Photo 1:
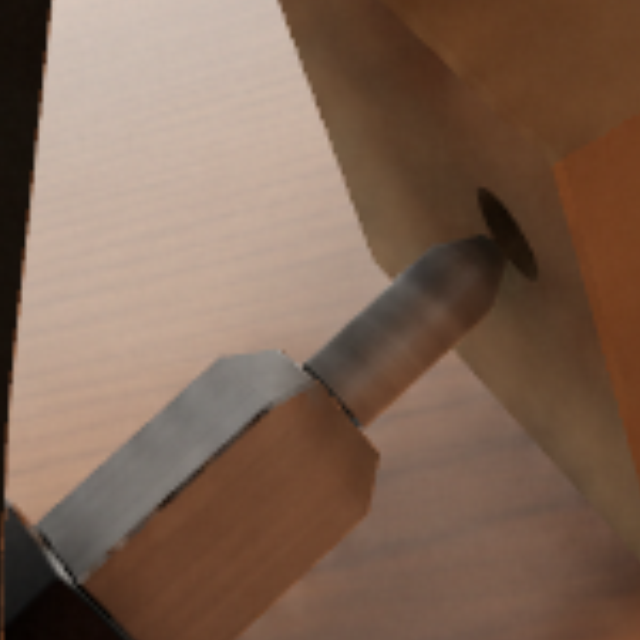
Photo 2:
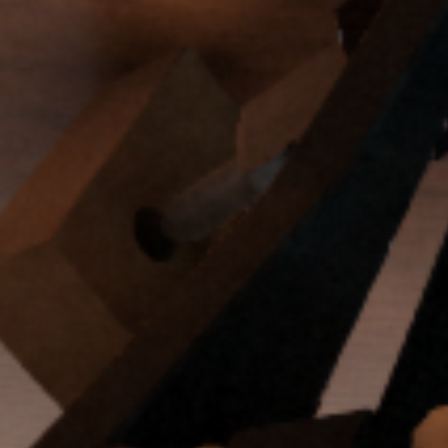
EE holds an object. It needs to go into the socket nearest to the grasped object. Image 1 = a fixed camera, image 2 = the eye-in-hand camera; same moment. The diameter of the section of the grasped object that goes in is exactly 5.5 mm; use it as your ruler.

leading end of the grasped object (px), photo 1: [496, 246]
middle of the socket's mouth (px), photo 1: [507, 234]
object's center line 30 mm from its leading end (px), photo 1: [131, 584]
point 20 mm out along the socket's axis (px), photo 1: [228, 406]
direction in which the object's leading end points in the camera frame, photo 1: [0.72, -0.66, 0.21]
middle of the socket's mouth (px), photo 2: [154, 234]
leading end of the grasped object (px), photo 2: [167, 231]
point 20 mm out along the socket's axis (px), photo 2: [289, 177]
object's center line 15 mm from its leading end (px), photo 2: [264, 167]
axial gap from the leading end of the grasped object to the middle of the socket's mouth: 1 mm
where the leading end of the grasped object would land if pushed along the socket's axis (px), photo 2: [163, 232]
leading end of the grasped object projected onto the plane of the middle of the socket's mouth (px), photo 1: [504, 241]

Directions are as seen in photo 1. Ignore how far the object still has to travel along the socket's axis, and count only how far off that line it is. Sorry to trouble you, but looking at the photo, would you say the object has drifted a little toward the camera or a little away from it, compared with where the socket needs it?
away

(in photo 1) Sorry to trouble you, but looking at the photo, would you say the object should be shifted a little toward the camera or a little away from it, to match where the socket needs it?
toward

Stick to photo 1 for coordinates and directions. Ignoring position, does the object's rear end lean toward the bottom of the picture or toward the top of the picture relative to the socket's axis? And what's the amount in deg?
down, 11.1 deg

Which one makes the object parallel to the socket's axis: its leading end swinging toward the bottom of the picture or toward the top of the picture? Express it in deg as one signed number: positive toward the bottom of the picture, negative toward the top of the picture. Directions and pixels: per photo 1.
11.1

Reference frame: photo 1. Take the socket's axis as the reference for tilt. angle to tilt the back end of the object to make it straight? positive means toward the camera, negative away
+4.2°

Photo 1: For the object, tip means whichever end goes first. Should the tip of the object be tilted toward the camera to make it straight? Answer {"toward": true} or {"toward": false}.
{"toward": false}

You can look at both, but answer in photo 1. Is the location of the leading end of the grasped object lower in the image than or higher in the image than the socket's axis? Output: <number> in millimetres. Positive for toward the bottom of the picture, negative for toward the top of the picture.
0

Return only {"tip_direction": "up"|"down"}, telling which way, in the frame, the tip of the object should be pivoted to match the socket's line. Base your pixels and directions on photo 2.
{"tip_direction": "up"}
